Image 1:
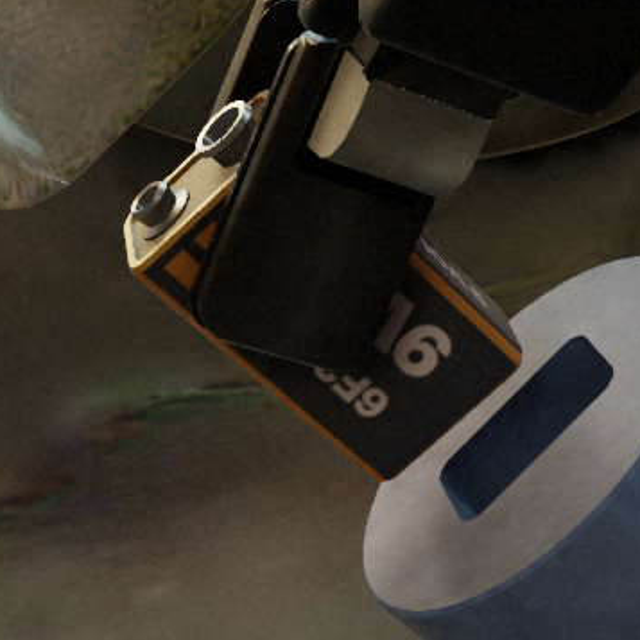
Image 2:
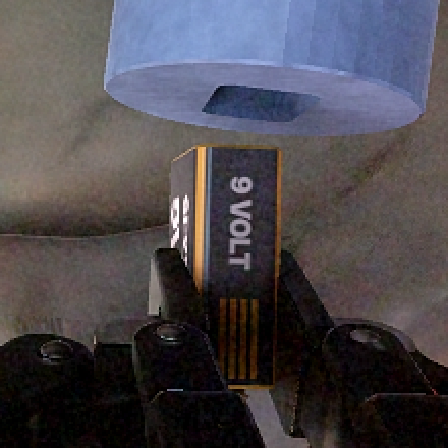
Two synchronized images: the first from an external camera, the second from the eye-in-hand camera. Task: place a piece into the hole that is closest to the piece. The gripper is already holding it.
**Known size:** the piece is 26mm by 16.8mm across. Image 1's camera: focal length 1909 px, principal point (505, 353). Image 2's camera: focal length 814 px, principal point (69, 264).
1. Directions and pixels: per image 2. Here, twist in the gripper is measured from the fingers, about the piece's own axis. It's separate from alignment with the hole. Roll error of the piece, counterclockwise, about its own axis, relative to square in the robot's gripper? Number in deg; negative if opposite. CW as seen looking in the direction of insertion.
-5

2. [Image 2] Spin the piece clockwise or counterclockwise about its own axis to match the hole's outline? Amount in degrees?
counterclockwise, 7°

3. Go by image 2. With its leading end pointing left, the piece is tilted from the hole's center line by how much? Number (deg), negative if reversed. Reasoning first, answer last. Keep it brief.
Leading end at (223, 154)
30 mm back along its center line: (219, 304)
If it were straight, that would be at (203, 303)
The difference has a component of 16.0 px right
At about 5.09 px/mm, that's 16.0 / 5.09 = 3.1 mm
Its rear end leans asin(3.1 / 30) = 6° that way, so its leading end points left
So: 6

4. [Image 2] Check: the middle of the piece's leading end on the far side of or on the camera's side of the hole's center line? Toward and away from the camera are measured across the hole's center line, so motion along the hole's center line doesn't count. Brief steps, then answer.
Image 2: leading end at (223, 154), hole at (256, 105)
Image 1: leading end at (442, 396), hole at (524, 426)
Let g be the gap along the axis, d the offset away from image 2's camera, and s the offset to the right in image 2
s ≈ -5.2 mm
In image 2 it looks 10.1 mm out along the axis: 0.98 g + 0.21 d = 10.1
In image 1 it looks 4.4 mm across the axis (down is positive): 1.0 d - 0.06 s = 4.4
Solving: g = 9.4 mm, d = 4.1 mm
So: far side
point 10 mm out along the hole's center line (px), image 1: (473, 378)
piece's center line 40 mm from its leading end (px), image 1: (229, 203)
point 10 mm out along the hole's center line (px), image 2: (250, 156)
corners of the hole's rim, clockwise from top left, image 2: (219, 83), (325, 96), (288, 123), (199, 113)
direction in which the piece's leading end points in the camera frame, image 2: [0.03, -1.00, 0.01]
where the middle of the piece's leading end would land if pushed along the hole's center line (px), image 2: (229, 107)
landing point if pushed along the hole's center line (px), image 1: (489, 439)
